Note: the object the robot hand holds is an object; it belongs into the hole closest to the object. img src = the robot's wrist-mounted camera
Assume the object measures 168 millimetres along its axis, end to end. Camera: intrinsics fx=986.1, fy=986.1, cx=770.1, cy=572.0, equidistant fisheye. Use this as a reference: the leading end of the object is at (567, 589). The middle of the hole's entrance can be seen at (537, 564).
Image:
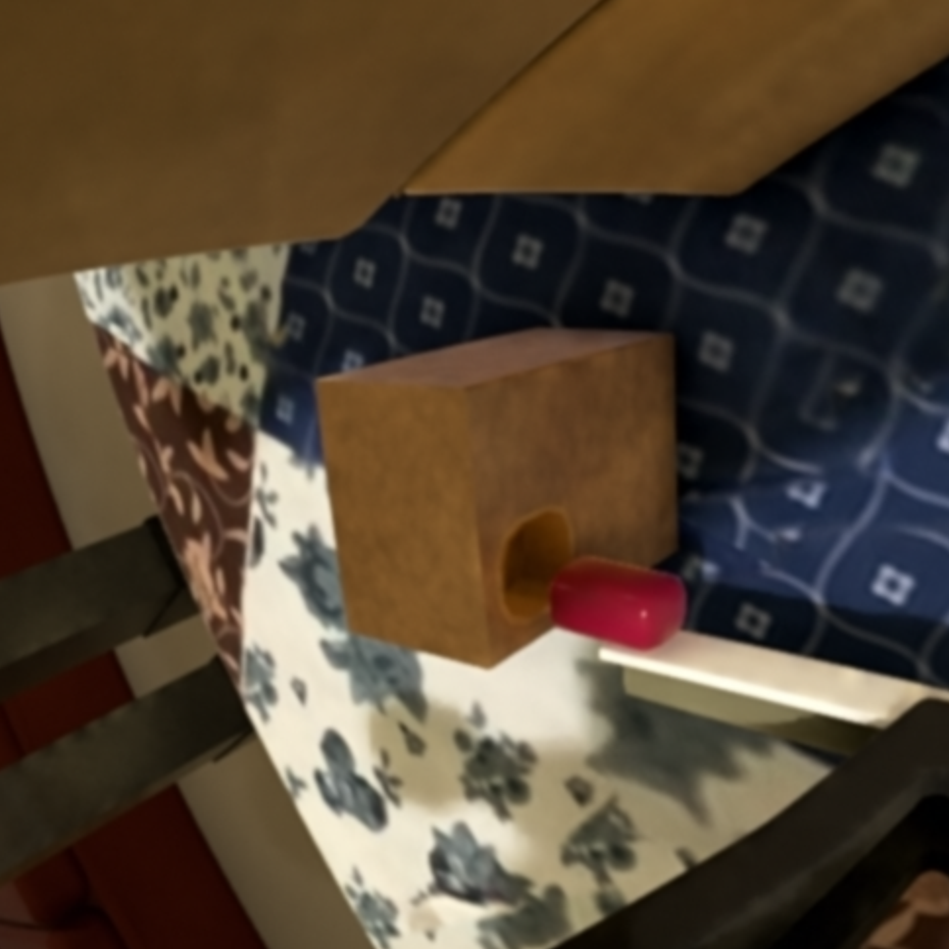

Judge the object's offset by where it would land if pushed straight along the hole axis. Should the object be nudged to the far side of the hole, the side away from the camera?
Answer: No
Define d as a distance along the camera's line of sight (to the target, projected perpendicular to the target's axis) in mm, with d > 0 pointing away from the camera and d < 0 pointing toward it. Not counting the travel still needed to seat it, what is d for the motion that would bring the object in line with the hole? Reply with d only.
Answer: -4
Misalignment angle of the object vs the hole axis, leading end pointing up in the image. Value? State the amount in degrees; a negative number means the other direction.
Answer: 3
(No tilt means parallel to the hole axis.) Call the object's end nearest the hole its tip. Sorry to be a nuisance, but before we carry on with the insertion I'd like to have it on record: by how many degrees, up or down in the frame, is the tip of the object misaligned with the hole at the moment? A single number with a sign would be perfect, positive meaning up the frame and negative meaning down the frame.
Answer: +3°
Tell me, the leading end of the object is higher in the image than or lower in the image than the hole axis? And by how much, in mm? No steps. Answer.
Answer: Lower, 3 mm
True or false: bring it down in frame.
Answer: False
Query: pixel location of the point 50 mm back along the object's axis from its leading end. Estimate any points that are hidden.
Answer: (843, 661)
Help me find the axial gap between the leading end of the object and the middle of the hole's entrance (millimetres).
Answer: 4 mm
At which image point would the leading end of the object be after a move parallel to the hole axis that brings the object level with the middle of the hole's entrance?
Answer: (548, 586)
